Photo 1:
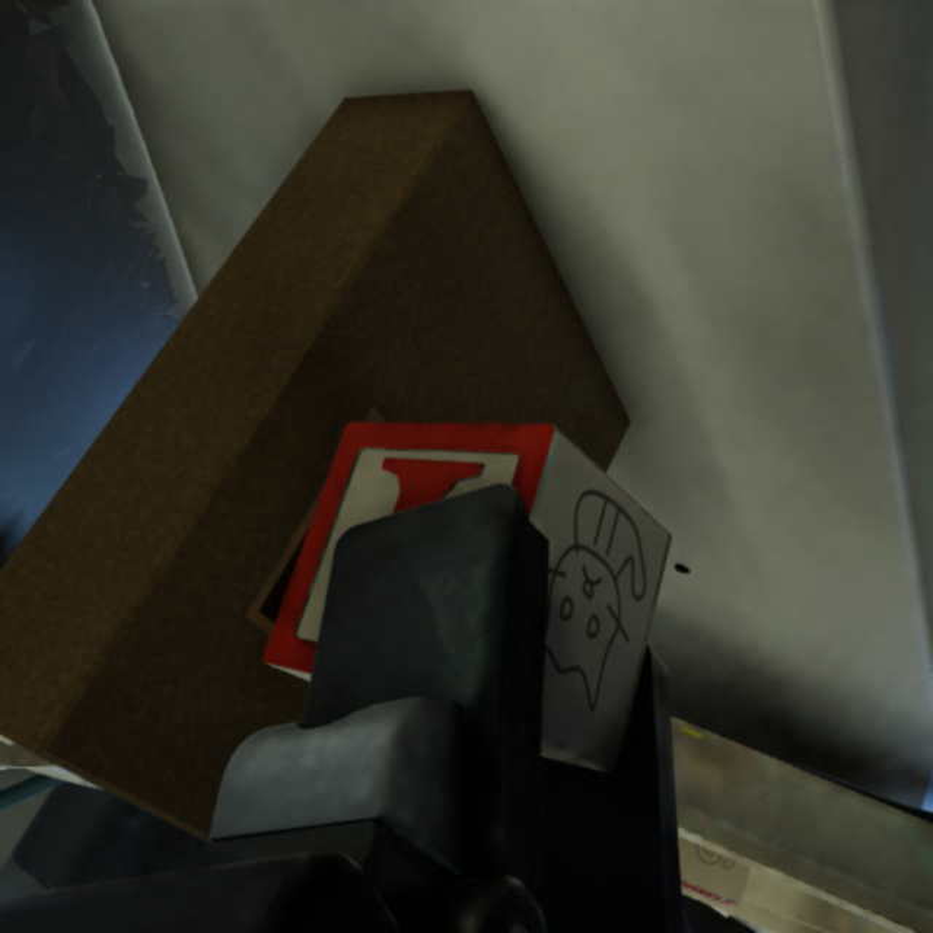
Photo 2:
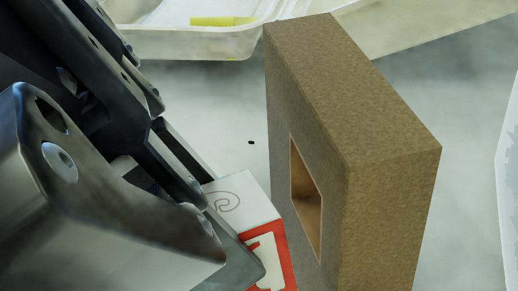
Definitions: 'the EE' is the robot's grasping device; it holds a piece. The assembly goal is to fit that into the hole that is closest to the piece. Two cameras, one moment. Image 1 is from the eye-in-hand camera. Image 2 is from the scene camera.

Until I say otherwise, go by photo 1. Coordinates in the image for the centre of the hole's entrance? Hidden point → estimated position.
[372, 568]
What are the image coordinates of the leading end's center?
[383, 581]
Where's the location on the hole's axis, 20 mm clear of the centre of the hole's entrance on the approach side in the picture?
[483, 601]
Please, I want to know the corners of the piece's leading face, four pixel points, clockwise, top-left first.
[345, 421], [480, 517], [417, 726], [259, 662]
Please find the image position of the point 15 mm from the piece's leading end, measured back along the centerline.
[479, 594]
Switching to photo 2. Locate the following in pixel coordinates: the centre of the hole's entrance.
[304, 198]
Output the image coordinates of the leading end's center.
[272, 227]
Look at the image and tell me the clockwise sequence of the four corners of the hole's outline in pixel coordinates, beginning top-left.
[290, 136], [321, 197], [319, 261], [291, 199]
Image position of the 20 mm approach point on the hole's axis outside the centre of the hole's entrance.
[248, 211]
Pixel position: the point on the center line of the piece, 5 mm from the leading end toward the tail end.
[258, 233]
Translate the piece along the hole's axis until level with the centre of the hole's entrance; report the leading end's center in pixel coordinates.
[320, 216]
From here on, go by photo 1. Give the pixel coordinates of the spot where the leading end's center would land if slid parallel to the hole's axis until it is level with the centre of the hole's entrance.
[294, 555]
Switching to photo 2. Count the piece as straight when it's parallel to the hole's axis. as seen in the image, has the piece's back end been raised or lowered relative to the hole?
it's been lowered.
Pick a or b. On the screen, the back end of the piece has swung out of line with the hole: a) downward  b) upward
a
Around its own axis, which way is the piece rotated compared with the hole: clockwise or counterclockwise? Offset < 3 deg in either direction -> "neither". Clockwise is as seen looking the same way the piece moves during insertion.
counterclockwise
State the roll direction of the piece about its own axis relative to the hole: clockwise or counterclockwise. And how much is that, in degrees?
counterclockwise, 10 deg
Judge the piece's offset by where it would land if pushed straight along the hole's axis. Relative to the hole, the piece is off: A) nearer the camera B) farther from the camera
A
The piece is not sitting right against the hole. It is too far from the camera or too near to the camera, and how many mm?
Too near to the camera, by 15.2 mm.
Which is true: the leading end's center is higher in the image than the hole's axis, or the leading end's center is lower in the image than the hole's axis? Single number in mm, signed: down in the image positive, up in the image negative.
6.9
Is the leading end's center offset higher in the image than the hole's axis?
no
